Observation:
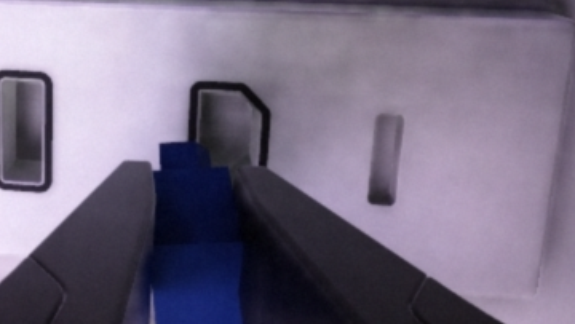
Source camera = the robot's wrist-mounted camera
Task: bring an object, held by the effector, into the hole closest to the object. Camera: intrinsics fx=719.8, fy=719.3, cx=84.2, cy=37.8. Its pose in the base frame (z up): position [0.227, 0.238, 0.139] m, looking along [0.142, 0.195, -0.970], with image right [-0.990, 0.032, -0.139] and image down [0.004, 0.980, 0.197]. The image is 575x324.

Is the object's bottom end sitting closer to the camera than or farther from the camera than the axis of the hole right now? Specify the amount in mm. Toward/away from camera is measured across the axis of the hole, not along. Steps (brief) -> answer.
Leading end at [186, 182], hole at [227, 144]
Gap along the axis ≈ 9.5 mm
Pushed straight in, it lands at [186, 162]
Its miss has a component of 16.0 px farther from the camera
Scale that way ≈ 5.33 px/mm
Offset = 16.0 / 5.33 = 3.0 mm
So: 3.0 mm farther
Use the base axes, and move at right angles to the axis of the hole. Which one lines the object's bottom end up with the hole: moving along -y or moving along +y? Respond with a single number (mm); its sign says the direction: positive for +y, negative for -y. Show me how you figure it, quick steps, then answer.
Move right ≈ 7.5 mm, along [-1.00, -0.07, 0.00]
Move farther from the camera ≈ -3.0 mm, along [-0.07, 1.00, 0.00]
y: 7.5 × -0.07 + -3.0 × 1.0 = -3.5 mm
So: -3.5
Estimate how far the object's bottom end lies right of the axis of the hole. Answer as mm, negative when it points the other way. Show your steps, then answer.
Leading end at [186, 182], hole at [227, 144]
Gap along the axis ≈ 9.5 mm
Pushed straight in, it lands at [186, 162]
Its miss has a component of 42.7 px left
Scale that way ≈ 5.68 px/mm
Offset = 42.7 / 5.68 = 7.5 mm
So: -7.5
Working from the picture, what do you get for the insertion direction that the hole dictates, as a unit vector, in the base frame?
[0.00, 0.00, -1.00]
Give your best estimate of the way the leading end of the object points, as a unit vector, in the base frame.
[0.06, -0.26, -0.96]
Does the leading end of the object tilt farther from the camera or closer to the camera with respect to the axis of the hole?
Closer
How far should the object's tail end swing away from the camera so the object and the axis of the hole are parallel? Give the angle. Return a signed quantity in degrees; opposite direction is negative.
-15
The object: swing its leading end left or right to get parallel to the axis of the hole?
Right
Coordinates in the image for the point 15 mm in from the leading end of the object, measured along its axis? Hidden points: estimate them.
[192, 245]
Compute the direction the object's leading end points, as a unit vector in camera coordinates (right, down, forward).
[0.06, -0.44, 0.89]
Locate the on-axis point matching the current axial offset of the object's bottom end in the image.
[231, 163]
